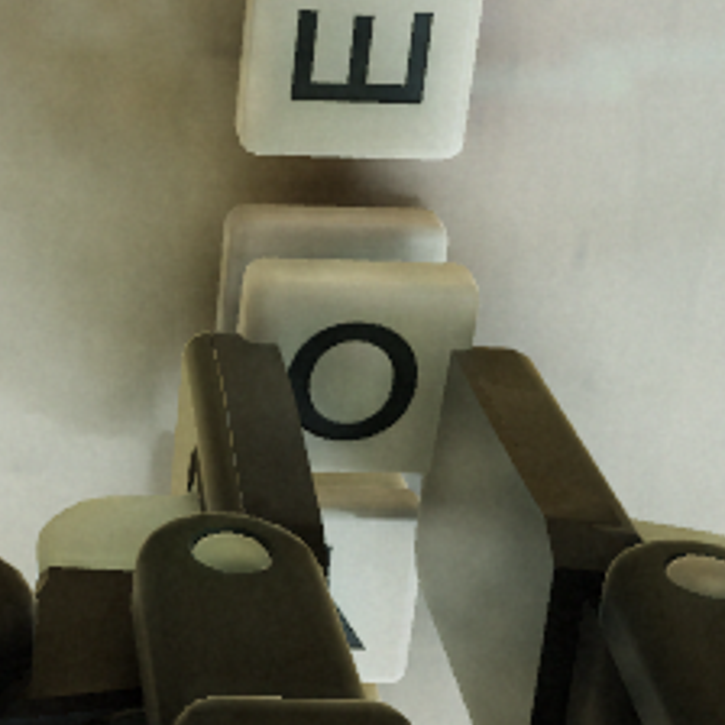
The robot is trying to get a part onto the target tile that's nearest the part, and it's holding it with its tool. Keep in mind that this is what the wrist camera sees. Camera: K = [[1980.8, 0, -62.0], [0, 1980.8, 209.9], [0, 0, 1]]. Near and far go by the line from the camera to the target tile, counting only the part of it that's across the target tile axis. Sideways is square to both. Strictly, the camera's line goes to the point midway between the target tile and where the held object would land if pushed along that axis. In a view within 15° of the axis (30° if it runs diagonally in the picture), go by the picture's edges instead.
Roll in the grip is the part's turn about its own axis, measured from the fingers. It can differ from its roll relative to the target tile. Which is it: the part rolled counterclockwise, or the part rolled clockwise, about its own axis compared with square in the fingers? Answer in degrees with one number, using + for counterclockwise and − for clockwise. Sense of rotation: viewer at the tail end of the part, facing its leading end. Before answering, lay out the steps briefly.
Across its leading end, its midline runs from (233, 353) to (456, 358)
Square in the fingers, that would run from (233, 352) to (456, 359)
So it's rolled about 1° counterclockwise
Answer: 1

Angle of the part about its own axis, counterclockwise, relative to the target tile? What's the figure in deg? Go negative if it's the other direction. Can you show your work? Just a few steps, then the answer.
Across its leading end, its midline runs from (233, 353) to (456, 358)
Matched to the target tile, that would run from (233, 353) to (456, 358)
So it's rolled about 0°
Answer: 0

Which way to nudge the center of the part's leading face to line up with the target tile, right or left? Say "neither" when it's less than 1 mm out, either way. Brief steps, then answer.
Leading end at (345, 355), target tile at (331, 324)
Gap along the axis ≈ 6.2 mm
Pushed straight on, it lands at (332, 323)
Its miss has a component of 1.3 px right
Scale that way ≈ 11.54 px/mm
Offset = 1.3 / 11.54 = 0.1 mm
Answer: neither

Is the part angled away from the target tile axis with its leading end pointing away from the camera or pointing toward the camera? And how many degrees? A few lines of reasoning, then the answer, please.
If it were straight, the part would be seen about 29° from end-on
It's seen about 34° from end-on
Its tail end leans 34 - 29 = 5° away from the camera, so its leading end points toward the camera
Answer: toward, 5°

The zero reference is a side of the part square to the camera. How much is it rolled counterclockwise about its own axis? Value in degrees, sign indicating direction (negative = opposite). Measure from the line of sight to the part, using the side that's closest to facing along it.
-22
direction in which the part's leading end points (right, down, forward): [0.00, -0.47, 0.88]
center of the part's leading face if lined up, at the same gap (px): (343, 356)
